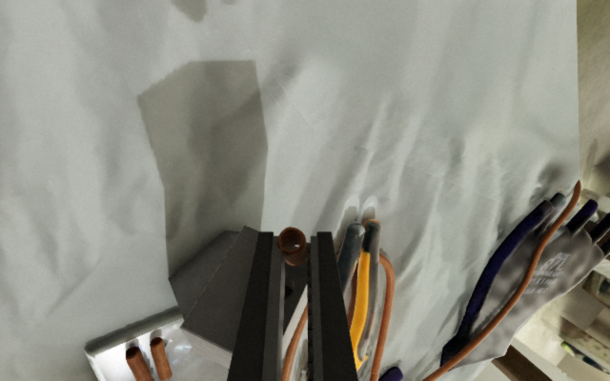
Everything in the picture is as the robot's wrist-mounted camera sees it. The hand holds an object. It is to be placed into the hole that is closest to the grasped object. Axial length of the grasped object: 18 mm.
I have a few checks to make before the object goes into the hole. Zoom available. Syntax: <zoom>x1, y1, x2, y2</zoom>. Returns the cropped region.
<zoom>230, 210, 370, 350</zoom>
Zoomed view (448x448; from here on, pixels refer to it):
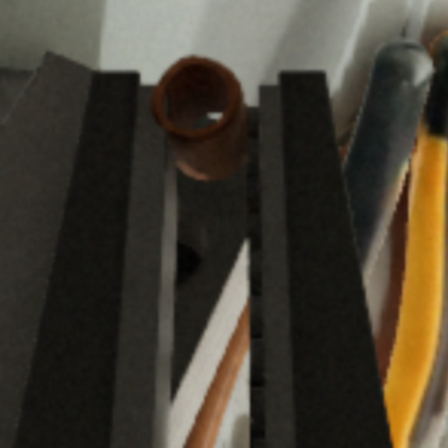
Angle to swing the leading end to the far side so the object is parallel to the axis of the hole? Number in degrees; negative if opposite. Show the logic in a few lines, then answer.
Leading end at (215, 143)
10 mm back along its center line: (205, 118)
If it were straight, that would be at (220, 96)
The difference has a component of 20.7 px to the near side
At about 8.9 px/mm, that's 20.7 / 8.9 = 2.3 mm
Its tail end leans asin(2.3 / 10) = 13° that way, so its leading end points to the far side
Answer: -13
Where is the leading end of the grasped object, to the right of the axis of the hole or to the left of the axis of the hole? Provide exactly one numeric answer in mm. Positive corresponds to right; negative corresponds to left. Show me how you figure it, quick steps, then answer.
Leading end at (215, 143), hole at (160, 246)
Gap along the axis ≈ 22.6 mm
Pushed straight in, it lands at (207, 229)
Its miss has a component of 45.5 px right
Scale that way ≈ 8.26 px/mm
Offset = 45.5 / 8.26 = 5.5 mm
Answer: 5.5
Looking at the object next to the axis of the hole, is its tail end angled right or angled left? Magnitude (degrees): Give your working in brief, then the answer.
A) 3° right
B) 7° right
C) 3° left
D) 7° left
Leading end at (215, 143)
10 mm back along its center line: (205, 118)
If it were straight, that would be at (220, 96)
The difference has a component of 13.5 px left
At about 10.09 px/mm, that's 13.5 / 10.09 = 1.3 mm
Its tail end leans asin(1.3 / 10) = 7° that way, so its leading end points right
Answer: D
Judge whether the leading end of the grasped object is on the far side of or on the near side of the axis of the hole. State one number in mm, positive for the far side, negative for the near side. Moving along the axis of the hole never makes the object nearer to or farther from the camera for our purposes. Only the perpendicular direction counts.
2.5
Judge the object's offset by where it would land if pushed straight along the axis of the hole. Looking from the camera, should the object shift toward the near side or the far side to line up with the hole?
Near side
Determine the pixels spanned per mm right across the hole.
8.3
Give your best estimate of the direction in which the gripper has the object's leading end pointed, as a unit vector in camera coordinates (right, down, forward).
[0.08, 0.41, 0.91]
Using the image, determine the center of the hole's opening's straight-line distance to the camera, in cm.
14.5 cm
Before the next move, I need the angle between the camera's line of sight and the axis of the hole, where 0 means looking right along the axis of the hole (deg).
22
